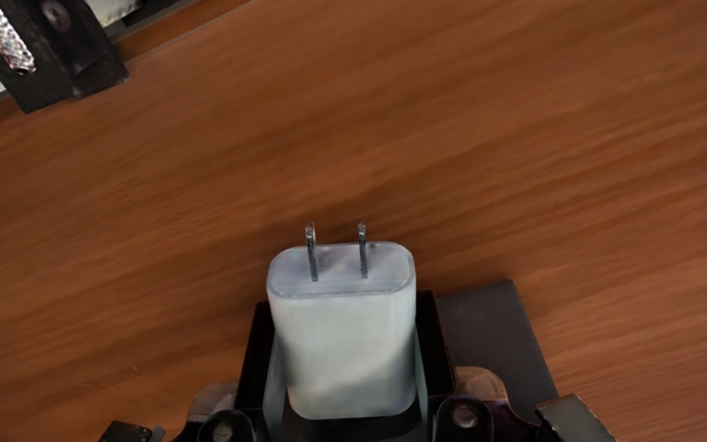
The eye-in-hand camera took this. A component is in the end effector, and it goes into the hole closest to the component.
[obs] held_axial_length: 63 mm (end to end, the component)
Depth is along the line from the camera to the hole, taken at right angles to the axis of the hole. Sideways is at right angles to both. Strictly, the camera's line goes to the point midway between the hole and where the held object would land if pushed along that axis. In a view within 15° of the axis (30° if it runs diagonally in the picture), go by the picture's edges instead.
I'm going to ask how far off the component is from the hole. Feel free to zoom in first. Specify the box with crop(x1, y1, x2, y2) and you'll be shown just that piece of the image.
crop(200, 82, 560, 442)
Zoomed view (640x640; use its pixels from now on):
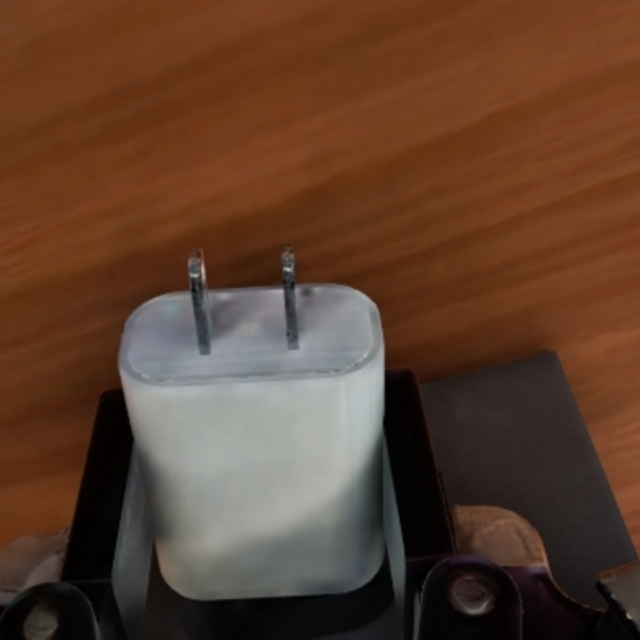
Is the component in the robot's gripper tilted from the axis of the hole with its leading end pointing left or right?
Left
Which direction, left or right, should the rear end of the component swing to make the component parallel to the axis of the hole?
Left
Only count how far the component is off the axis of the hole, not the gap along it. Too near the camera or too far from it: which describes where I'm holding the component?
Too far from it.
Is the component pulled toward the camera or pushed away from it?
pushed
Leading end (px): (271, 542)
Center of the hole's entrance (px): (287, 581)
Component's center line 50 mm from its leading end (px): (248, 316)
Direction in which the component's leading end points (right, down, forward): [0.07, 0.83, 0.55]
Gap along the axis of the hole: 7.7 mm
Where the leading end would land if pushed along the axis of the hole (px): (285, 568)
